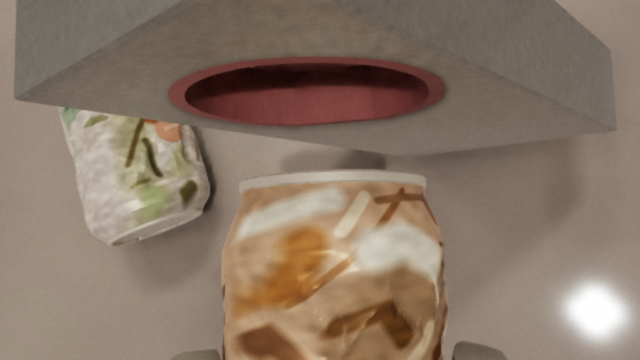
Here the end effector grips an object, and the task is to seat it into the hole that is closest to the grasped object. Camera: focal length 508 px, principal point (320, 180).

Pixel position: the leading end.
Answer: (332, 181)
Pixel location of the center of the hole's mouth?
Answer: (308, 100)
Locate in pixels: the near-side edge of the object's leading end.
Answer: (333, 169)
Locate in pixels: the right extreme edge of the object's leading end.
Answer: (424, 178)
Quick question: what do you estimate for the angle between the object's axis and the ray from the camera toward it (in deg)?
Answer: 84°
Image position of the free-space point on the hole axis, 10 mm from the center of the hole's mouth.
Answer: (309, 137)
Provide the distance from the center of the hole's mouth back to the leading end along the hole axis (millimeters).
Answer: 20.8 mm
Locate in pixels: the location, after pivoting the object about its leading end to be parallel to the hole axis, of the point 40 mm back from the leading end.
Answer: (335, 318)
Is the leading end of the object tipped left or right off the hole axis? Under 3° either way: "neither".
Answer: neither
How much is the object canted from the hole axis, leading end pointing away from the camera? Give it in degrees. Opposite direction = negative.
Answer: +1
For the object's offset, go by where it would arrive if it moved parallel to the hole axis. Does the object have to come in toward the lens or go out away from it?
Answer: in
